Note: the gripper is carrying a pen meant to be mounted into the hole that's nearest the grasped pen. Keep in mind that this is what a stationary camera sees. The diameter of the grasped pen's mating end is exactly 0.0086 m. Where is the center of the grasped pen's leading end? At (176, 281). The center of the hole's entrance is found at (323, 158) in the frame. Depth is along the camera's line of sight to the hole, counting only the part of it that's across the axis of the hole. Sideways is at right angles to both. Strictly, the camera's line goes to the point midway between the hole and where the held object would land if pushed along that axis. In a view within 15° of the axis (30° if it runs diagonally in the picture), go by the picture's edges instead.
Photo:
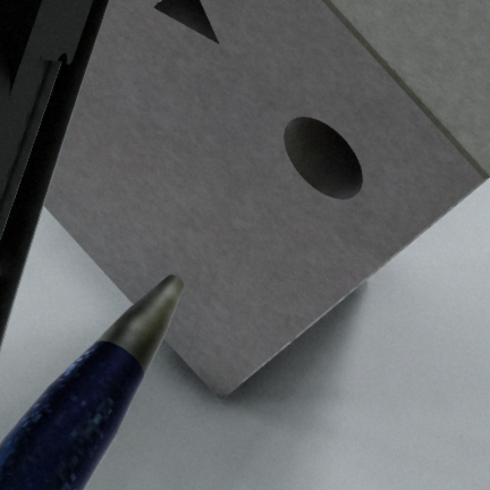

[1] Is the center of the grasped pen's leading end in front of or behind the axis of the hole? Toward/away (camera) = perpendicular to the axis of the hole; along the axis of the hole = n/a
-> in front
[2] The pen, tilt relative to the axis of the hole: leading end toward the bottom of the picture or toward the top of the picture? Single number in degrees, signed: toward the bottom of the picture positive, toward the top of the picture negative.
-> -10
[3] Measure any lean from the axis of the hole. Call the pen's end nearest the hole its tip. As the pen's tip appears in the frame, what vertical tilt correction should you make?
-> Tip tilted down
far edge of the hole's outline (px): (302, 177)
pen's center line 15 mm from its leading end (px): (113, 367)
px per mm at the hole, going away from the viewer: 4.4
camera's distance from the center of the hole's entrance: 54.8 cm
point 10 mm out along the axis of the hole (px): (275, 201)
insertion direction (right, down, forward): [0.61, -0.56, 0.56]
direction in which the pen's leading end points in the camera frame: [0.49, -0.69, 0.54]
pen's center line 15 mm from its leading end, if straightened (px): (98, 351)
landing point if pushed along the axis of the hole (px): (343, 129)
